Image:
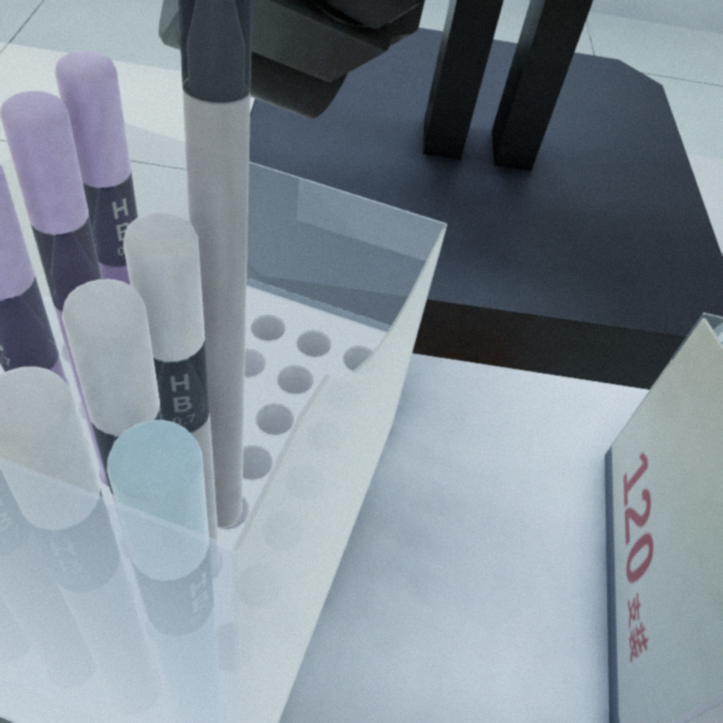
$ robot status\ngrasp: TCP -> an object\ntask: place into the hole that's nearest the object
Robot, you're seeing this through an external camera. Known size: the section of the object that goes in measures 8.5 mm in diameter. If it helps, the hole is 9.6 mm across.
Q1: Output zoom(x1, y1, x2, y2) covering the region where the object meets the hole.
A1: zoom(170, 410, 350, 590)
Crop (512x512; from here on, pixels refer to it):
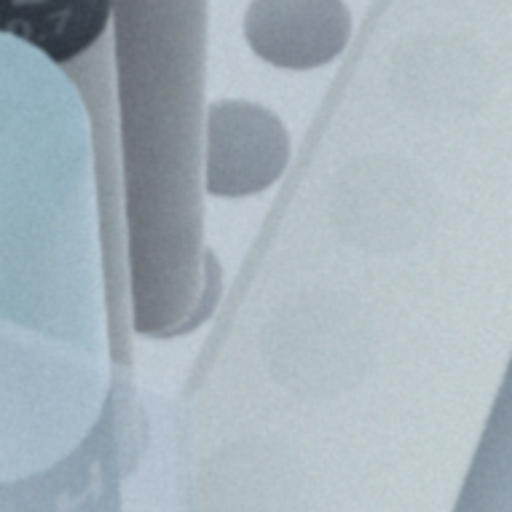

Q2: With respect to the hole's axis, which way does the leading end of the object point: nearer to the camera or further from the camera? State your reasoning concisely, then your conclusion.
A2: If it were straight, the object would be seen about 28° from end-on
It's seen about 33° from end-on
Its top leans 33 - 28 = 5° further from the camera, so its leading end points nearer to the camera
Final answer: Nearer

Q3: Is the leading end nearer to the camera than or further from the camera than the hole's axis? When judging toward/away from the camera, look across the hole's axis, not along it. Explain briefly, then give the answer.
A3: Leading end at [148, 294], hole at [163, 283]
Gap along the axis ≈ 3.3 mm
Pushed straight in, it lands at [149, 313]
Its miss has a component of 29.4 px nearer to the camera
Scale that way ≈ 11.33 px/mm
Offset = 29.4 / 11.33 = 2.6 mm
Final answer: Nearer

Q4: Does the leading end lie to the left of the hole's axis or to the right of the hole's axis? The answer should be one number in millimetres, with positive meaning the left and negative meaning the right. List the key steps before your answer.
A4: Leading end at [148, 294], hole at [163, 283]
Gap along the axis ≈ 3.3 mm
Pushed straight in, it lands at [149, 313]
Its miss has a component of 15.3 px to the left
Scale that way ≈ 12.76 px/mm
Offset = 15.3 / 12.76 = 1.2 mm
Final answer: 1.2

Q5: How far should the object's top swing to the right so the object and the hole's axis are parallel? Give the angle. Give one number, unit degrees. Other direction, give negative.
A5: -1

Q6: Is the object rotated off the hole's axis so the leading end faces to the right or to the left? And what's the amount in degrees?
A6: 1 deg left

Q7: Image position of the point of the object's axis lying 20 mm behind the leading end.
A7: [146, 137]

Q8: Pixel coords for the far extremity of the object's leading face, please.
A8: [146, 248]

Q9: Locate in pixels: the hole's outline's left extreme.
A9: [101, 287]

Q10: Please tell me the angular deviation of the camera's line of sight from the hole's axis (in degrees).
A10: 28

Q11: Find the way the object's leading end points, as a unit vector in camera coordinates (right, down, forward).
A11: [-0.12, 0.71, 0.70]

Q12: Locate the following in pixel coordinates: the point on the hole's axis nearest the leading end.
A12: [162, 263]

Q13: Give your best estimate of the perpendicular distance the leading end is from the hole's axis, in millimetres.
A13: 2.9
